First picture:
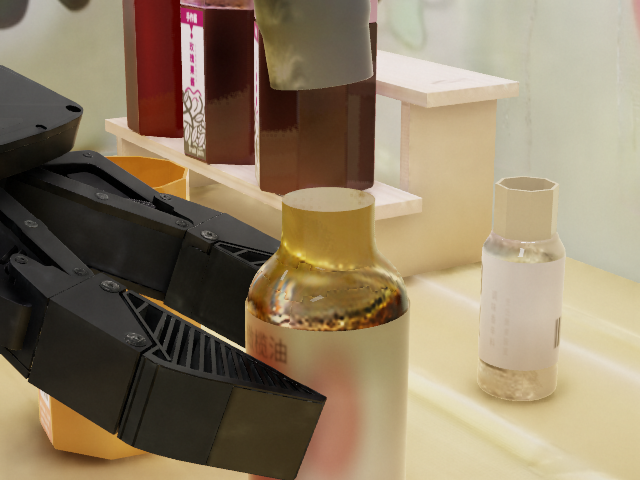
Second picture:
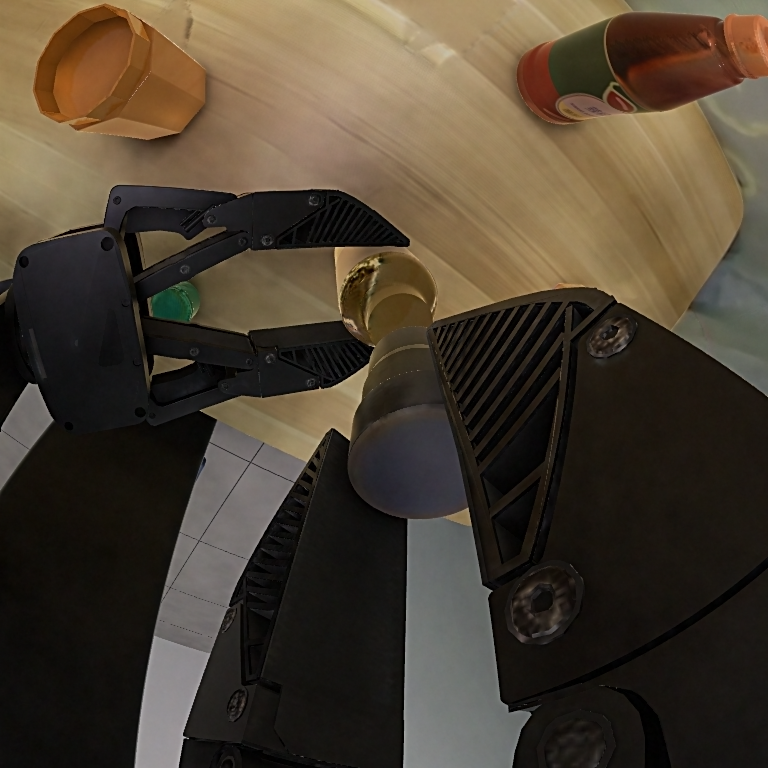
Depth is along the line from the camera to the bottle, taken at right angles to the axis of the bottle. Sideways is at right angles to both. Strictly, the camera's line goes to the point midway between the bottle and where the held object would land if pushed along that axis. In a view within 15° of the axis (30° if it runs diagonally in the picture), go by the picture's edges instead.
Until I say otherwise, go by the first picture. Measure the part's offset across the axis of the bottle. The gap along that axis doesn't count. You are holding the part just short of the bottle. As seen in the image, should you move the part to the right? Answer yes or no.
Yes
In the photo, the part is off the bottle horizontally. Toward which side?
The left side
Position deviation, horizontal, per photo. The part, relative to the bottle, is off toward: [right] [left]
Left
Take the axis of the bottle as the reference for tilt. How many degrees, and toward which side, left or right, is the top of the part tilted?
7.1 degrees, left
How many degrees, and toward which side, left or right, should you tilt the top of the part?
7.1 degrees, right
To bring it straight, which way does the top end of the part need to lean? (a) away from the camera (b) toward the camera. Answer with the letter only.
b
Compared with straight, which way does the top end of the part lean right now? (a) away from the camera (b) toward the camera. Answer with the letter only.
a
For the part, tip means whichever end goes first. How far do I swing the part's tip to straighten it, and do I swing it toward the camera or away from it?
2.4°, away from the camera
